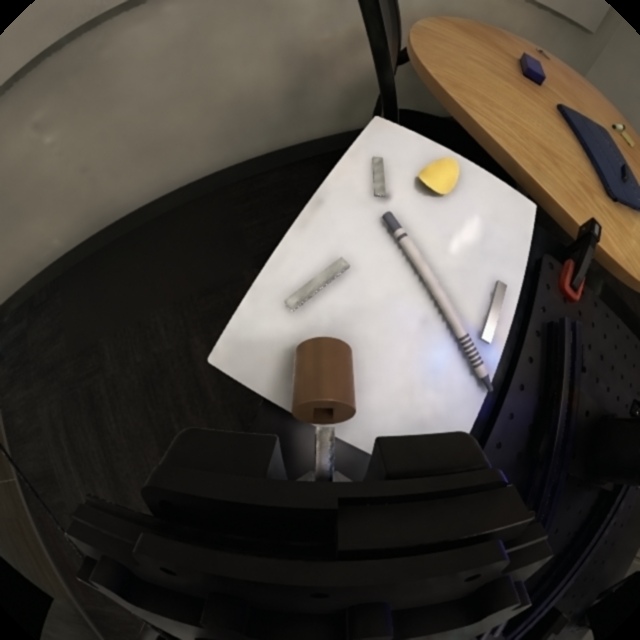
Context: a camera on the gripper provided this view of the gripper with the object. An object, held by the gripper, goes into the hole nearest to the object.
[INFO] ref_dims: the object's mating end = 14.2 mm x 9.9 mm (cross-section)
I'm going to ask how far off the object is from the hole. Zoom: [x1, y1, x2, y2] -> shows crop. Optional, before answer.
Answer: [280, 370, 400, 490]
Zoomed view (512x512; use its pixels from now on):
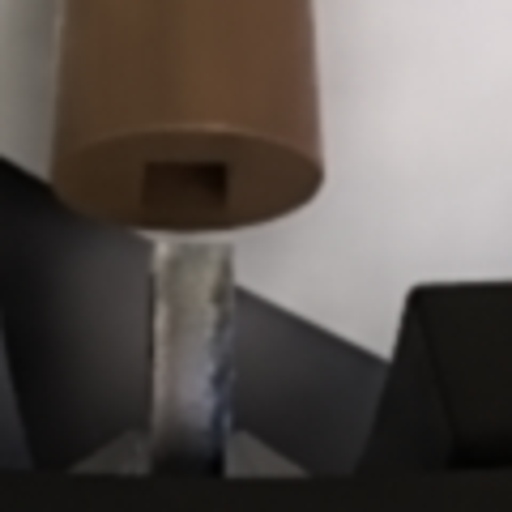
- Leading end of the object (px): (191, 244)
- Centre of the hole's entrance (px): (186, 186)
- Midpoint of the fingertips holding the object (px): (183, 457)
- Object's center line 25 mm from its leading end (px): (187, 432)
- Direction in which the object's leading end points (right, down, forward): [0.02, -0.91, 0.41]
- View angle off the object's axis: 86 degrees
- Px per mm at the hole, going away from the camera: 2.8
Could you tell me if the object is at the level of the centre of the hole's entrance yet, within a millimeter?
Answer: No
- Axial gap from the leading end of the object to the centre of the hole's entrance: 9 mm
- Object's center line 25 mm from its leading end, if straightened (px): (191, 429)
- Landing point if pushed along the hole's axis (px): (191, 181)
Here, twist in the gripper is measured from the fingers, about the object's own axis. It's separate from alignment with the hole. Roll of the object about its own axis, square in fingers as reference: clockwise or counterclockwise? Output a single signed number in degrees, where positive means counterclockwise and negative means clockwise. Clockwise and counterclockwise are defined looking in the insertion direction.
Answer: -3
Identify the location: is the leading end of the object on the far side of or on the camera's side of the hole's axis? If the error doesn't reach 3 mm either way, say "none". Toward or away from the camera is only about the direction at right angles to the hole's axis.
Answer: none
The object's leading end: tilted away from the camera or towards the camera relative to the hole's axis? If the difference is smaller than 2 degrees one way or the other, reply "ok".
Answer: Towards
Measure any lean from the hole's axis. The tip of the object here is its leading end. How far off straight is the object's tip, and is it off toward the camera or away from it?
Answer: 16°, toward the camera
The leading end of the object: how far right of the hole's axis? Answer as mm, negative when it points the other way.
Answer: 1
